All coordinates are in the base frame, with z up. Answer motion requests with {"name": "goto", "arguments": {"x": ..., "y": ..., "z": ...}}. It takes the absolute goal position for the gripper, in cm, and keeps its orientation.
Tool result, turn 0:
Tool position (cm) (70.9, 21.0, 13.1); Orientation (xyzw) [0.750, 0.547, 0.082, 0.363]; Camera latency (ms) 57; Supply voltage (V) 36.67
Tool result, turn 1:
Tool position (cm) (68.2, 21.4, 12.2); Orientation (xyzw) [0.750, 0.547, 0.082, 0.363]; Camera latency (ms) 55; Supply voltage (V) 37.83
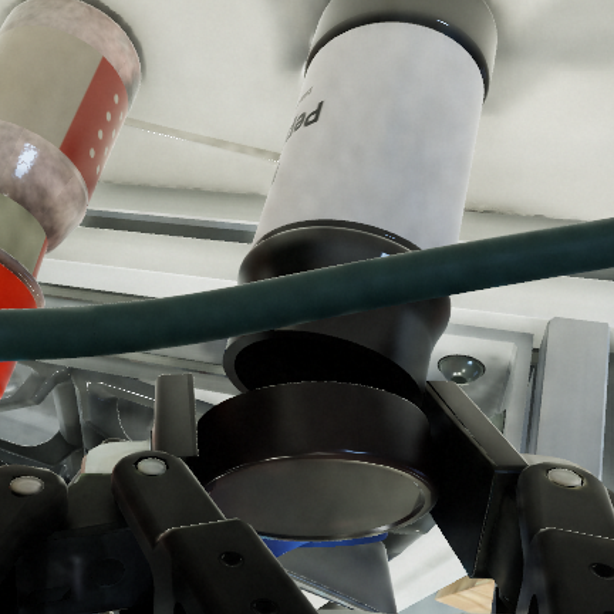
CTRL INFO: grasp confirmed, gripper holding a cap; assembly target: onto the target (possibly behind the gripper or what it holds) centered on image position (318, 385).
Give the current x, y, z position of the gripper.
(68.2, 21.4, 12.2)
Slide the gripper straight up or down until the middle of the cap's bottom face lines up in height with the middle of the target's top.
{"name": "goto", "arguments": {"x": 68.2, "y": 21.4, "z": 11.0}}
